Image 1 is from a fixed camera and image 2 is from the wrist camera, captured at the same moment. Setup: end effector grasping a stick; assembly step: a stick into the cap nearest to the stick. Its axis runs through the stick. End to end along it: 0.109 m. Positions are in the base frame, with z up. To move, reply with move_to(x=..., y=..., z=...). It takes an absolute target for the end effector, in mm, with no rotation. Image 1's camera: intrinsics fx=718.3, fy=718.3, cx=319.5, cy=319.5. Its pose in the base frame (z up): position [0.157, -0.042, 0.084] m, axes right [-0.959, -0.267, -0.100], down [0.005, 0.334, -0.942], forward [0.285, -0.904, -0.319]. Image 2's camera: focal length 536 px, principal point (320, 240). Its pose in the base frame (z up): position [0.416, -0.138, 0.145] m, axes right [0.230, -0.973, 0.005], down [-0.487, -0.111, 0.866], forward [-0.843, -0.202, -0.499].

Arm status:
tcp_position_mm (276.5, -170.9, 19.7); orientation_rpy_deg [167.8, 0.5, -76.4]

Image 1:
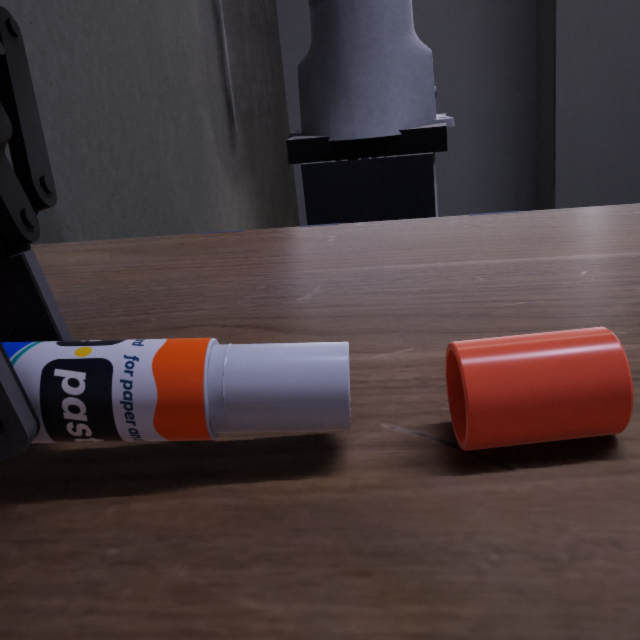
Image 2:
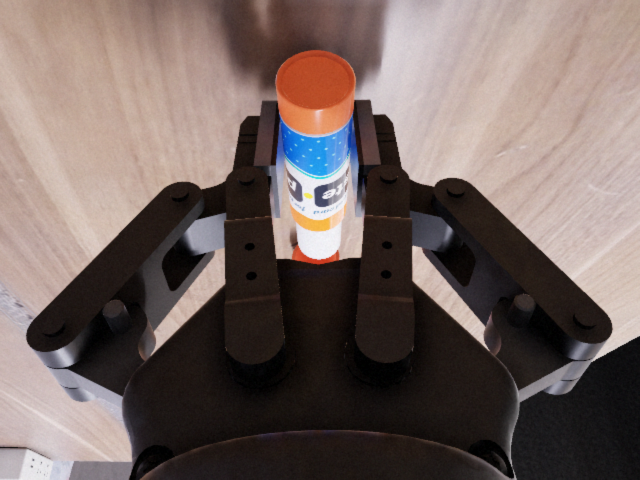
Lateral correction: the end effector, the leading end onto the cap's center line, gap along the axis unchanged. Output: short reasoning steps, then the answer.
Now at (276.5, -170.9, 19.7)
Move by (-1.0, 3.3, -3.8)
x: 276.5 - 1.0 = 275.5
y: -170.9 + 3.3 = -167.6
z: 19.7 - 3.8 = 15.9
=> move_to(x=275.5, y=-167.6, z=15.9)
